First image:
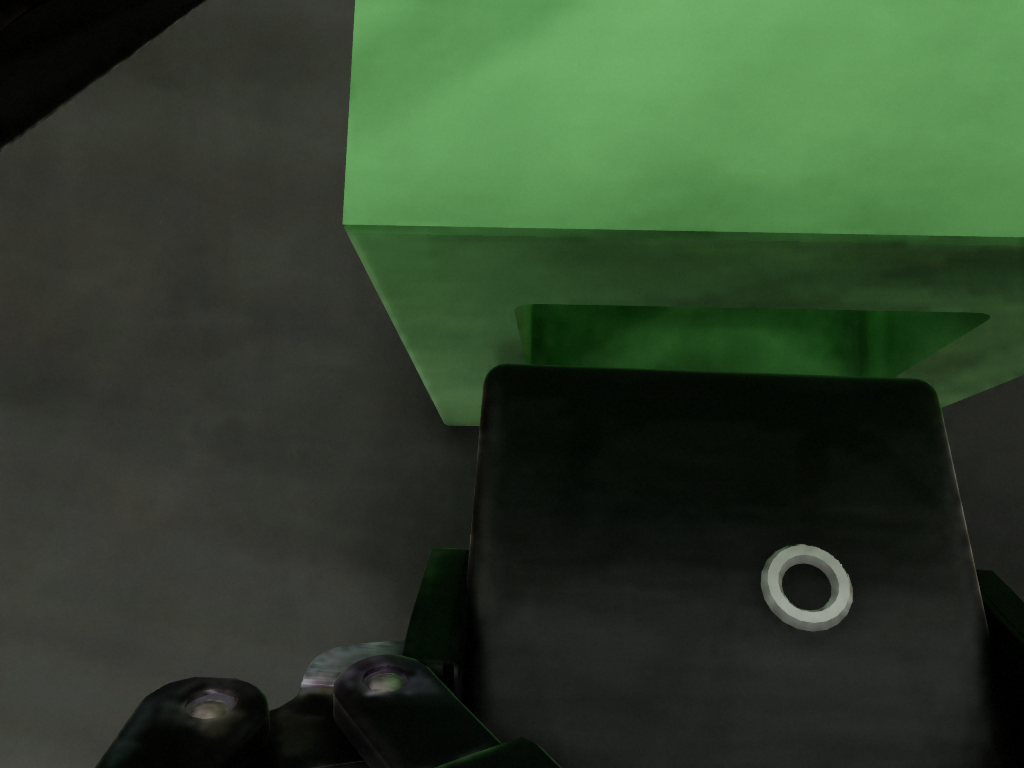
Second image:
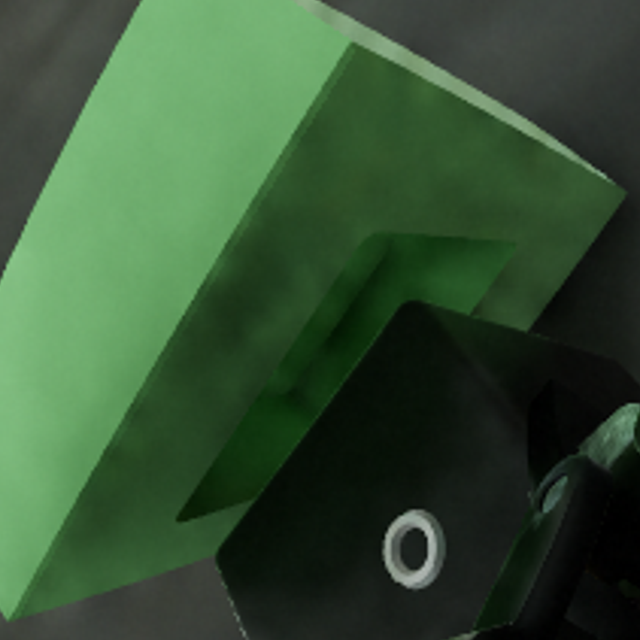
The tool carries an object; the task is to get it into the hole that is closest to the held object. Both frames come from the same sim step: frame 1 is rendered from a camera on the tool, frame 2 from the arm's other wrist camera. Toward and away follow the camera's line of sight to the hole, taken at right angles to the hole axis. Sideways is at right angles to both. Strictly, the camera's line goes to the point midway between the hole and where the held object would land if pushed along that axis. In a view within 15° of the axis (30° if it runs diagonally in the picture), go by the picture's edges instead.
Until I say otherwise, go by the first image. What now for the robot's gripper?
Tilt the object's rear end 3° left and 23° to the far side, pivoting on its leading end. Shift the object 0.64 cm right and 0.40 cm to the near side. Then guide it straight in.
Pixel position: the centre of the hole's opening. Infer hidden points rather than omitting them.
[720, 358]
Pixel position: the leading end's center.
[688, 469]
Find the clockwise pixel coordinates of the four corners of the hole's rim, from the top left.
[516, 303], [1017, 313], [861, 395], [518, 388]
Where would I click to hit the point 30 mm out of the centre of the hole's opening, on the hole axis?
[723, 516]
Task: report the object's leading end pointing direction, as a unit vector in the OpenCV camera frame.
[0.04, -0.83, 0.56]
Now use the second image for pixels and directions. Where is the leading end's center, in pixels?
[423, 452]
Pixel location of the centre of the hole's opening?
[362, 374]
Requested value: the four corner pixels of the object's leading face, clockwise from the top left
[410, 278], [611, 357], [429, 565], [210, 549]
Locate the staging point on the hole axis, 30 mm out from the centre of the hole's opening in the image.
[458, 466]
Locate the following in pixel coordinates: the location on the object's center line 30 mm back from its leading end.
[491, 554]
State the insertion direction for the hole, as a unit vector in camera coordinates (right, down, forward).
[-0.65, -0.61, 0.45]
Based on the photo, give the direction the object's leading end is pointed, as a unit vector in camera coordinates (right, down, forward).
[-0.38, -0.56, 0.74]
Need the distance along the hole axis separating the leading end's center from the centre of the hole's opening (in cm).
2.08 cm
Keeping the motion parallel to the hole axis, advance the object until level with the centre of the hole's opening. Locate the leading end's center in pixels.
[360, 391]
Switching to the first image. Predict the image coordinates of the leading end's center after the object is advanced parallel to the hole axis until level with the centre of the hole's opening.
[687, 363]
